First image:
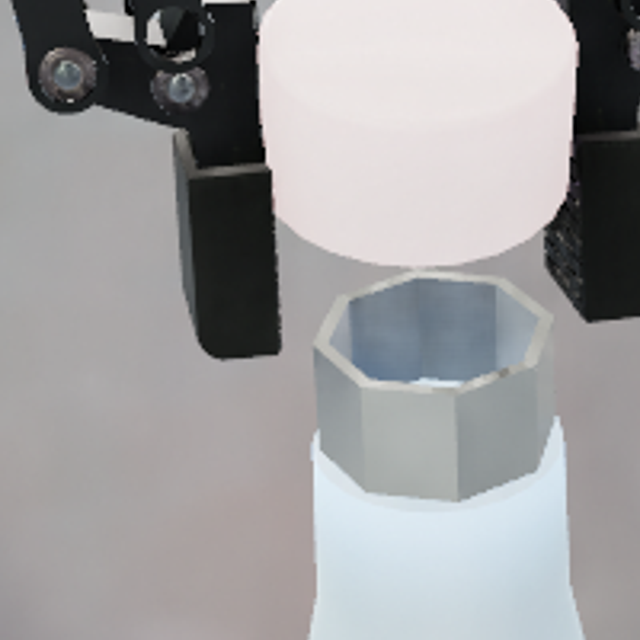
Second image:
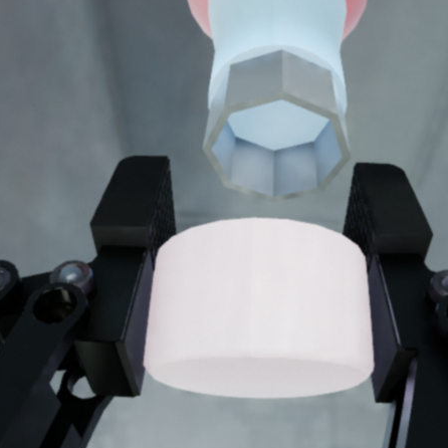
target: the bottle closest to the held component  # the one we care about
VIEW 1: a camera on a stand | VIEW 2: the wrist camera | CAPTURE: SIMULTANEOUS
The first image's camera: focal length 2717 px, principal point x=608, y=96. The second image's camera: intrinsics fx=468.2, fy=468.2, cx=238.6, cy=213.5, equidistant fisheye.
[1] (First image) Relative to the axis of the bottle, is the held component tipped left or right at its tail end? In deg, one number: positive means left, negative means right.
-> -3
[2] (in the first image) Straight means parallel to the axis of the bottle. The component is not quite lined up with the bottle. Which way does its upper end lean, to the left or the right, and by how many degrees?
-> To the right, 3°
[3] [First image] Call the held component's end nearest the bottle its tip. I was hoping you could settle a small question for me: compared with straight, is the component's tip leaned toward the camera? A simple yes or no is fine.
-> No
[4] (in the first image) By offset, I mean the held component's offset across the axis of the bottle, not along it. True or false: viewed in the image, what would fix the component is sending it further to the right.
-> True
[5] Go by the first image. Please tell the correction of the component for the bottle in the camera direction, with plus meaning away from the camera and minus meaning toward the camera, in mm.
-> +4.2 mm
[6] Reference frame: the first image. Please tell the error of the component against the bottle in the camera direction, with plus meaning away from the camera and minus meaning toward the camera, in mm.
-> -4.2 mm
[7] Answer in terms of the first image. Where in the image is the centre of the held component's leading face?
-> x=415, y=169
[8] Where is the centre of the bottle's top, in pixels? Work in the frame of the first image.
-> x=434, y=329
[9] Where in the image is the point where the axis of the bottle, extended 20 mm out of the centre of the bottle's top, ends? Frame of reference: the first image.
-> x=428, y=156
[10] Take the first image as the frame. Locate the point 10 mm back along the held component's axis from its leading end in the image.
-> x=417, y=85
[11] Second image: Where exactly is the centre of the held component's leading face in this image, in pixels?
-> x=260, y=271
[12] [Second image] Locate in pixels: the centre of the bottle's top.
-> x=277, y=152
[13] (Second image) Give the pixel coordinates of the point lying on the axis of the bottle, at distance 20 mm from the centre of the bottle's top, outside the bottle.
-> x=276, y=251
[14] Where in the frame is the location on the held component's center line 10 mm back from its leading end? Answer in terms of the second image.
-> x=259, y=338
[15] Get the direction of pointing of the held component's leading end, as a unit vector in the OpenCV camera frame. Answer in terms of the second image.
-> [0.03, -0.86, 0.52]
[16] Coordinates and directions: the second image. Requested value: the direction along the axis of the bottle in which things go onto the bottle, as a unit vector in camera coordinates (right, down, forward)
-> [0.06, -0.76, 0.64]
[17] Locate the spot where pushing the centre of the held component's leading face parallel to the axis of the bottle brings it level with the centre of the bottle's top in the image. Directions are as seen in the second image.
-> x=264, y=169
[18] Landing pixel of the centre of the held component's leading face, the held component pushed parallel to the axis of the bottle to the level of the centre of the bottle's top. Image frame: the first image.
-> x=422, y=352
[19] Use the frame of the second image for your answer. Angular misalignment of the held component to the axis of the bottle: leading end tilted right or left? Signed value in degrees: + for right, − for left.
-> -1
